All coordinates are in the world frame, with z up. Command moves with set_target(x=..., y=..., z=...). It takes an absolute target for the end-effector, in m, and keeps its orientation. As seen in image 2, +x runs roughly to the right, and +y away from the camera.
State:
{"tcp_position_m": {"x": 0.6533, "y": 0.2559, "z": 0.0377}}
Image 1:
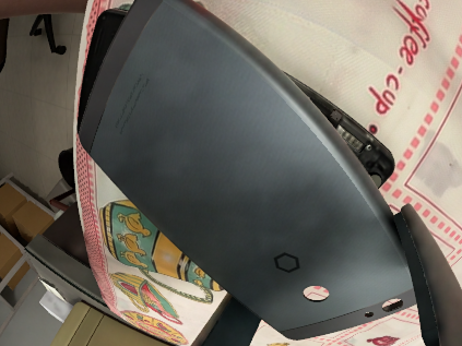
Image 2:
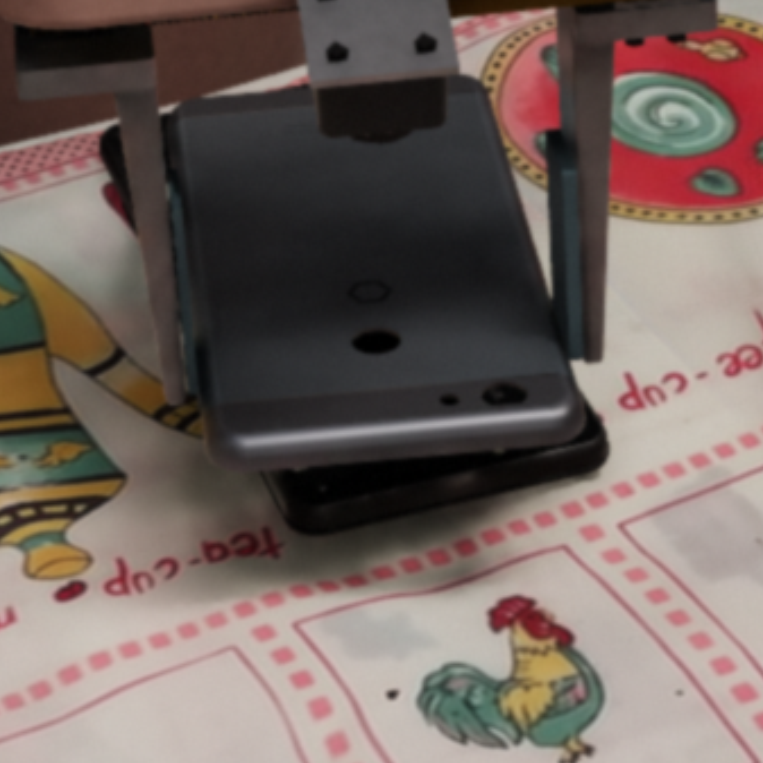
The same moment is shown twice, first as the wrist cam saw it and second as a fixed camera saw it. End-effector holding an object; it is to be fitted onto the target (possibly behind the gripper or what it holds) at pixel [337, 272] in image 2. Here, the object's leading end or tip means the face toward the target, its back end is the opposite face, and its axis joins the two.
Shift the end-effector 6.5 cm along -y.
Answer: set_target(x=0.6533, y=0.1909, z=0.0377)

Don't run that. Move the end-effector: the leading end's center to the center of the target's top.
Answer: set_target(x=0.6516, y=0.2820, z=0.0151)
